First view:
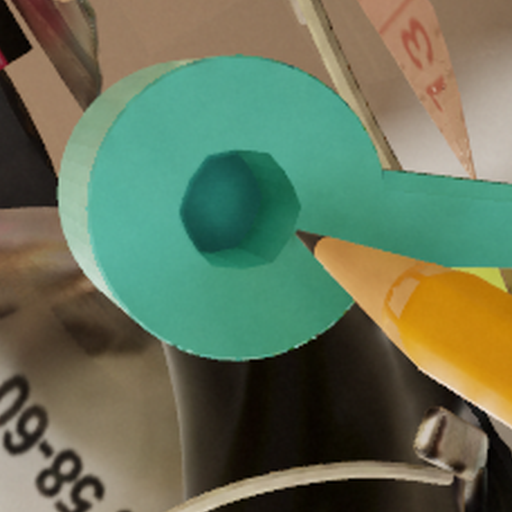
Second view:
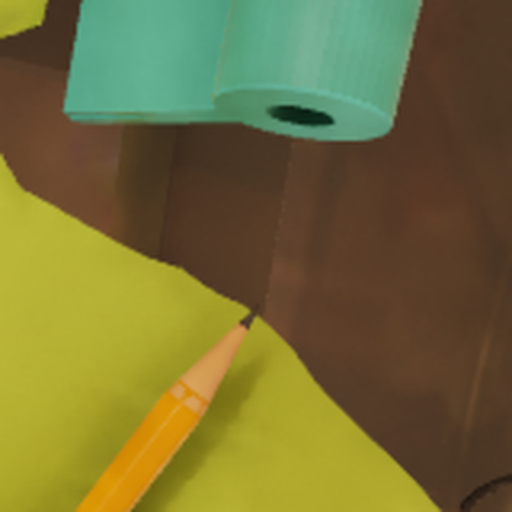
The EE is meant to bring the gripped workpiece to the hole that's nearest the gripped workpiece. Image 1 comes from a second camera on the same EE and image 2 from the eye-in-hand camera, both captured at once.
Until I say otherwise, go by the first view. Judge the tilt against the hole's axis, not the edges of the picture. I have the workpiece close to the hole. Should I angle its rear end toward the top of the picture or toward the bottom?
Top
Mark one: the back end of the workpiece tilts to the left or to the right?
right
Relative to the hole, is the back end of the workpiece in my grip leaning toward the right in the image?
Yes
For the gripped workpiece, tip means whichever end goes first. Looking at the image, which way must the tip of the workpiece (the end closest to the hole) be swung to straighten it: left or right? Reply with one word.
right
